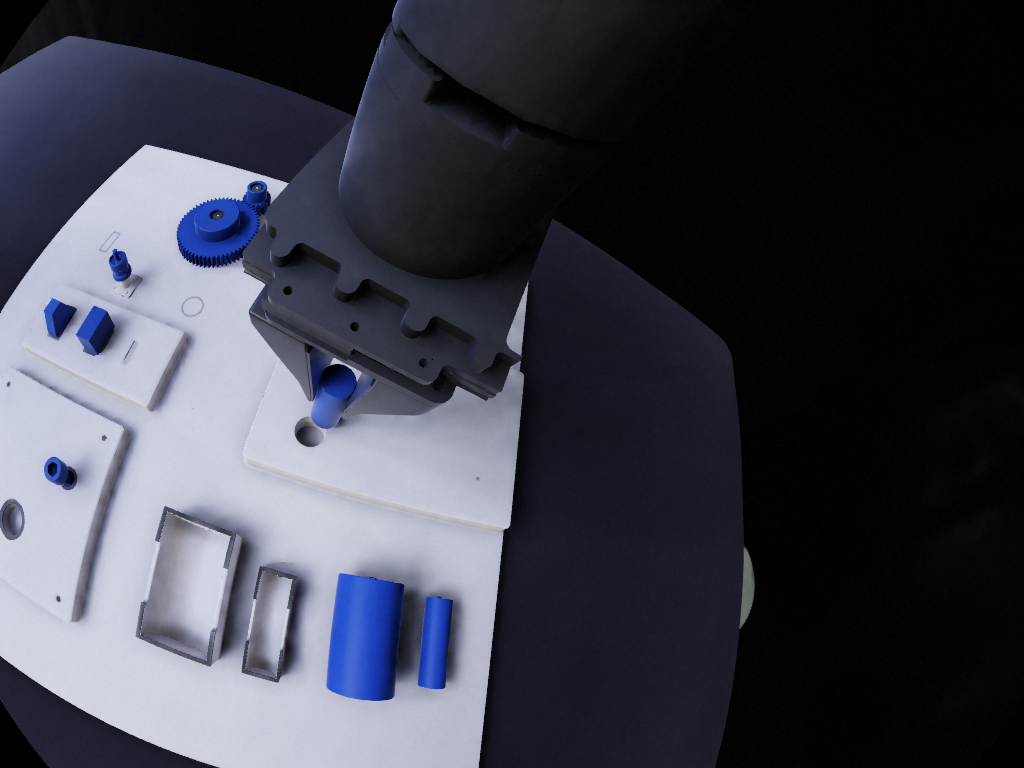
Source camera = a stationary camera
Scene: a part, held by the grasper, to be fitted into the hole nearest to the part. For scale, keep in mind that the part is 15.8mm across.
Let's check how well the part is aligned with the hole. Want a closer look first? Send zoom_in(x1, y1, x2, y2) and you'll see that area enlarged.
zoom_in(260, 320, 400, 460)
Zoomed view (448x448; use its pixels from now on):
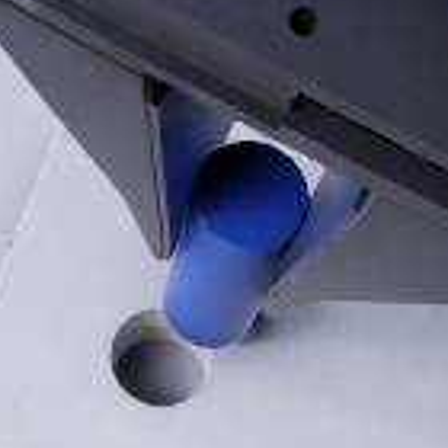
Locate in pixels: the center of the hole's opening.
(160, 356)
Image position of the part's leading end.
(209, 302)
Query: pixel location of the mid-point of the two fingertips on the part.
(227, 247)
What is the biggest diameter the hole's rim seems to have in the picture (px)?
100
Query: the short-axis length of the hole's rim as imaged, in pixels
96
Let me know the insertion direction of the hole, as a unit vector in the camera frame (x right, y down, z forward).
[-0.45, 0.44, 0.78]
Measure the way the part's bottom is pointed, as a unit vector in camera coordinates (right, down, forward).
[-0.51, 0.35, 0.78]
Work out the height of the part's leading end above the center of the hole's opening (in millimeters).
4.0
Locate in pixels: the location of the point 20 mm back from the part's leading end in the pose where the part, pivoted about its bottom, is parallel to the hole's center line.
(216, 252)
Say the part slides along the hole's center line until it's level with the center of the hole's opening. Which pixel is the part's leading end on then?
(207, 311)
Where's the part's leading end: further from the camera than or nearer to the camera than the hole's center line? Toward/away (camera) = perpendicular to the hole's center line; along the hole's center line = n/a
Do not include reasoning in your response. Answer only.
further
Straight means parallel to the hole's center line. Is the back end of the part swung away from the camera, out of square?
No
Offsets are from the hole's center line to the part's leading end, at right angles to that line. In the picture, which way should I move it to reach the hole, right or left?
left
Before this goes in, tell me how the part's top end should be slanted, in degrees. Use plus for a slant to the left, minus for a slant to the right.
+4°
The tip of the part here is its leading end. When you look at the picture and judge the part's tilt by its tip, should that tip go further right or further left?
The tip should go further right.
